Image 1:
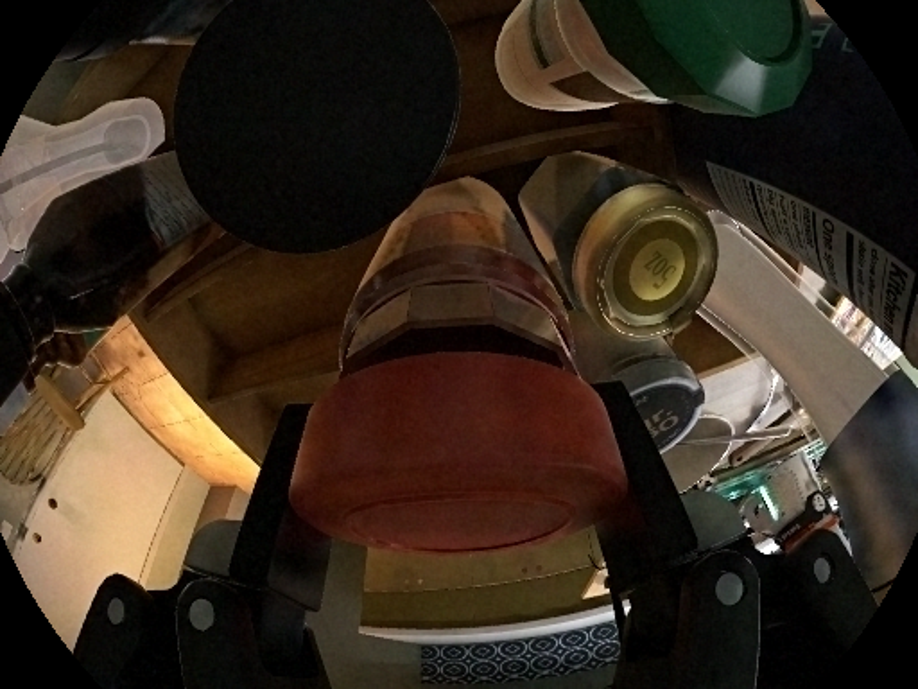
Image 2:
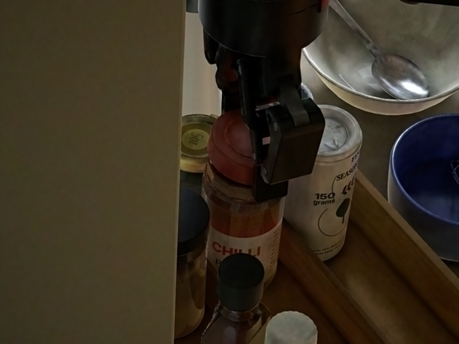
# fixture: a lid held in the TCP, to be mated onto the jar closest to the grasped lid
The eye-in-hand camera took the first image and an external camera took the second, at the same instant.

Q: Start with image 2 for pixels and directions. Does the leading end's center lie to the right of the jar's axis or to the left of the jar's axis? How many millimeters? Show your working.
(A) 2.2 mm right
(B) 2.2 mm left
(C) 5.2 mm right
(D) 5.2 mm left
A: Leading end at (250, 154), jar at (246, 159)
Gap along the axis ≈ 5.0 mm
Pushed straight on, it lands at (249, 159)
Its miss has a component of 3.5 px right
Scale that way ≈ 1.58 px/mm
Offset = 3.5 / 1.58 = 2.2 mm
Answer: A

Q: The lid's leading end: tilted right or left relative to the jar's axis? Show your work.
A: Leading end at (250, 154)
10 mm back along its center line: (253, 142)
If it were straight, that would be at (251, 143)
The difference has a component of 2.1 px right
At about 1.6 px/mm, that's 2.1 / 1.6 = 1.3 mm
Its rear end leans asin(1.3 / 10) = 7° that way, so its leading end points left
Answer: Left

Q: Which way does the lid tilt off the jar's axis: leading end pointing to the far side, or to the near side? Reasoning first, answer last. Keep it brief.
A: Leading end at (250, 154)
10 mm back along its center line: (253, 142)
If it were straight, that would be at (251, 143)
The difference has a component of 0.6 px to the far side
At about 1.17 px/mm, that's 0.6 / 1.17 = 0.5 mm
Its rear end leans asin(0.5 / 10) = 3° that way, so its leading end points to the near side
Answer: Near side
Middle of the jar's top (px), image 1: (459, 425)
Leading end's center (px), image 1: (458, 453)
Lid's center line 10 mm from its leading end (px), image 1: (460, 504)
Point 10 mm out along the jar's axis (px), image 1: (461, 469)
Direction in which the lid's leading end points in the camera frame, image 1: [-0.03, -0.71, 0.70]
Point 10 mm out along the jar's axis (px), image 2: (247, 148)
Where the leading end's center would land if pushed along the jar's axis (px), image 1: (457, 432)
